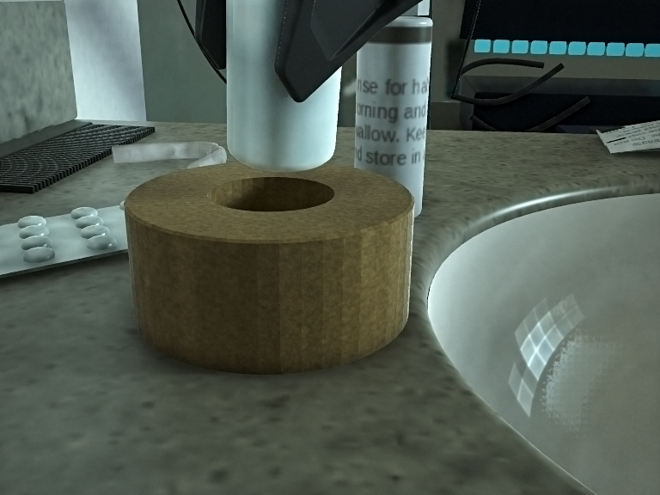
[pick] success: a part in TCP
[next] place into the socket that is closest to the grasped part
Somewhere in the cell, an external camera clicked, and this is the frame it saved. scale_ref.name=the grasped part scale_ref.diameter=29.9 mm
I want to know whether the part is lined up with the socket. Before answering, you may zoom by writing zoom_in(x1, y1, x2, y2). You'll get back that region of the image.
zoom_in(140, 20, 390, 270)
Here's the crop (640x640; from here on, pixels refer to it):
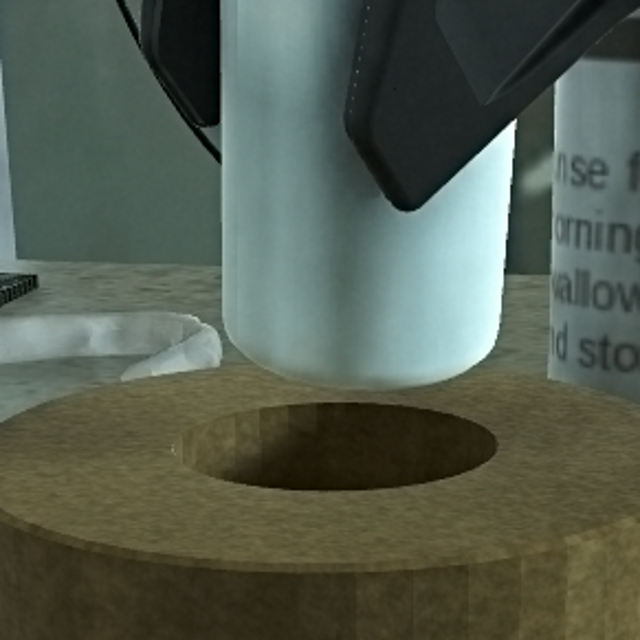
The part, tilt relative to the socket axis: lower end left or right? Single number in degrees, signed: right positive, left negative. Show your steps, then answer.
Lower end at [360, 339]
10 mm back along its center line: [363, 252]
If it were straight, that would be at [359, 247]
The difference has a component of 4.2 px right
At about 9.37 px/mm, that's 4.2 / 9.37 = 0.4 mm
Its tail end leans asin(0.4 / 10) = 2° that way, so its lower end points left
Final answer: -2
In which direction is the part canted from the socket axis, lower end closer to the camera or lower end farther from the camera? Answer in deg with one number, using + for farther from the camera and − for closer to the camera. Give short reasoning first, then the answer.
If it were straight, the part would be seen about 78° from end-on
It's seen about 67° from end-on
Its tail end leans 78 - 67 = 11° closer to the camera, so its lower end points farther from the camera
Final answer: 11
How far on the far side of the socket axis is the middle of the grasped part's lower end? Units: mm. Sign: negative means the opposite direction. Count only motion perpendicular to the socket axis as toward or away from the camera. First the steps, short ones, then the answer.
Lower end at [360, 339], socket at [336, 443]
Gap along the axis ≈ 9.3 mm
Pushed straight in, it lands at [361, 422]
Its miss has a component of 20.9 px farther from the camera
Scale that way ≈ 2.45 px/mm
Offset = 20.9 / 2.45 = 8.5 mm
Final answer: 8.5
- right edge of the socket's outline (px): [498, 441]
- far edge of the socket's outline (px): [337, 402]
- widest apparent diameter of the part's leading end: 268 px
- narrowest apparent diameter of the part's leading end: 106 px
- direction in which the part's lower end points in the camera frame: [-0.07, 0.86, 0.51]
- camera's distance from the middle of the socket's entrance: 19.0 cm
